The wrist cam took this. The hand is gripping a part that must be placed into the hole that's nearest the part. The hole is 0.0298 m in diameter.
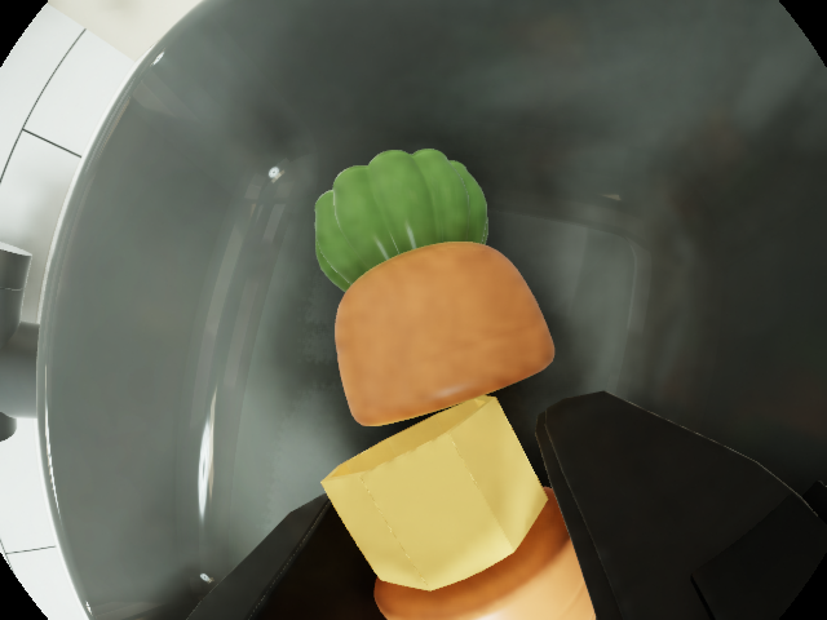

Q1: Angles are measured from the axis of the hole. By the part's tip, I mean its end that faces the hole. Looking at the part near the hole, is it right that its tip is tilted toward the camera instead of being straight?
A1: Yes
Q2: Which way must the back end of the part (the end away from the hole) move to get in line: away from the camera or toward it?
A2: Toward it
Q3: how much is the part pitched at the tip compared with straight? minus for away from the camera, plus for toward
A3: +2°
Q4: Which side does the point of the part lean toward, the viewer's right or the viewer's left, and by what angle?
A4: The viewer's left, 10°
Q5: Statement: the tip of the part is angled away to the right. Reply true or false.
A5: false
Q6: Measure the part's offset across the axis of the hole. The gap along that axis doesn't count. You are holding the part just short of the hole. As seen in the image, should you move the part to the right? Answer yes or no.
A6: Yes
